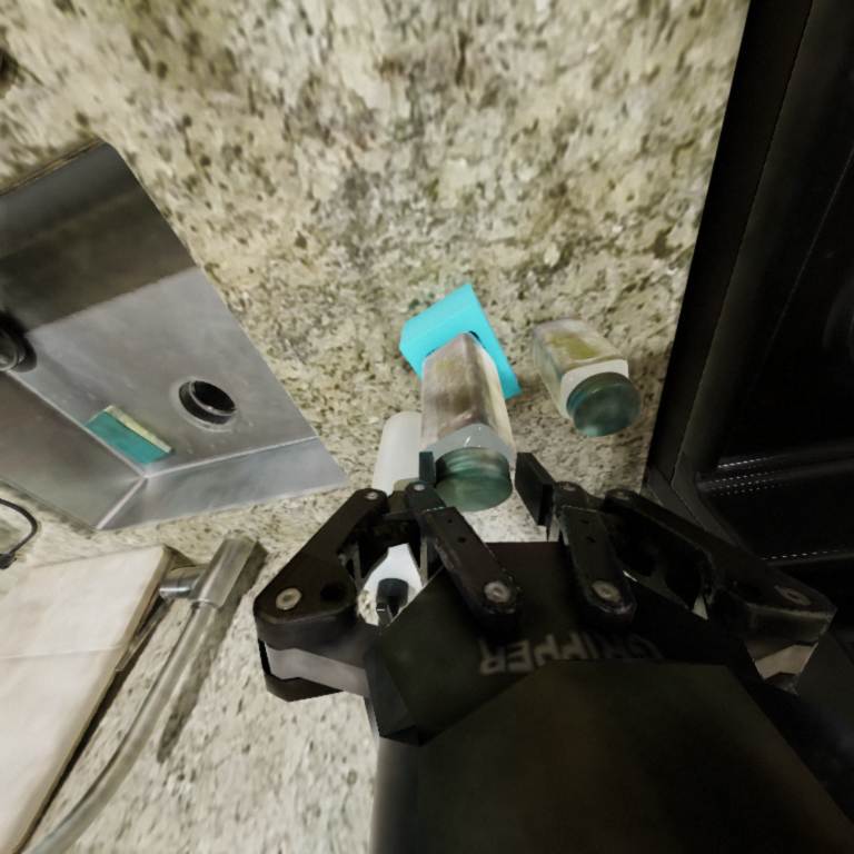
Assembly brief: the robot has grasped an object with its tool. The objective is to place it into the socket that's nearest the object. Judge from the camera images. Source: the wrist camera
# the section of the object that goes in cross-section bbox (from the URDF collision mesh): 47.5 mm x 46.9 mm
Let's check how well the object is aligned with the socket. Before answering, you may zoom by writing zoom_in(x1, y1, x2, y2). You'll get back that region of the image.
zoom_in(310, 280, 560, 530)
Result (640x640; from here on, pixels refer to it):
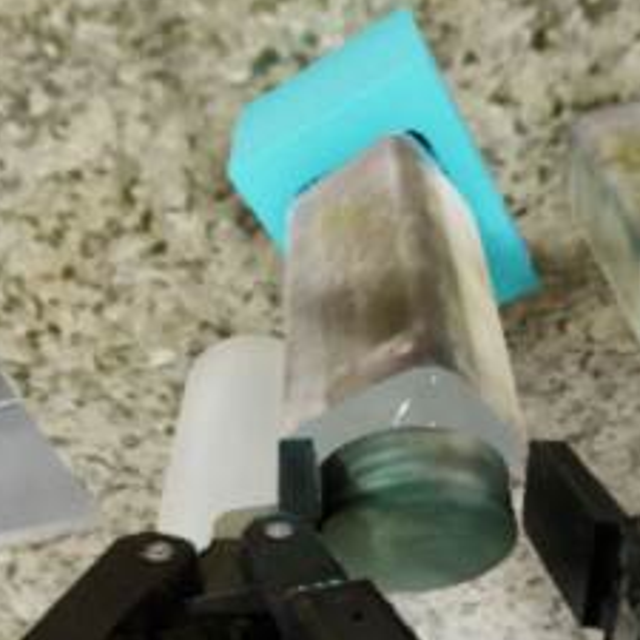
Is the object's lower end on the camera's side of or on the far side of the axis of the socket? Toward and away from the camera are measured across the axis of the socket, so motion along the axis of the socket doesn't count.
Camera's side
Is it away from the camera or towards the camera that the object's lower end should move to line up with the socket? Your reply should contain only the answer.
Away
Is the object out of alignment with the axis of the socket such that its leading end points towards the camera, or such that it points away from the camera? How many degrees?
Towards, 9 degrees
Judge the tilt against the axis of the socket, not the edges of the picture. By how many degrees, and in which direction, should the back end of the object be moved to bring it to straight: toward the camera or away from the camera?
9°, toward the camera
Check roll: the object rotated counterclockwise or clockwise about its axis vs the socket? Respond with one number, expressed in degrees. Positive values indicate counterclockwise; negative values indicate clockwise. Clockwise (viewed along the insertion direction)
7
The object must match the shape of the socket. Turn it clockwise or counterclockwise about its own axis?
Clockwise
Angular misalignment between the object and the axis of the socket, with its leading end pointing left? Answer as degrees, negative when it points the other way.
0
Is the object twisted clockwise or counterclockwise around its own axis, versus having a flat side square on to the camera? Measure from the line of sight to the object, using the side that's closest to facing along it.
Counterclockwise
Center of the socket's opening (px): [383, 220]
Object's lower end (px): [380, 211]
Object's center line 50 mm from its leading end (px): [396, 324]
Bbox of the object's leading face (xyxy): [277, 117, 481, 289]
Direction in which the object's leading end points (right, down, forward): [-0.01, -0.74, 0.67]
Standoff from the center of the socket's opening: 6 mm
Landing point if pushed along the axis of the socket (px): [379, 203]
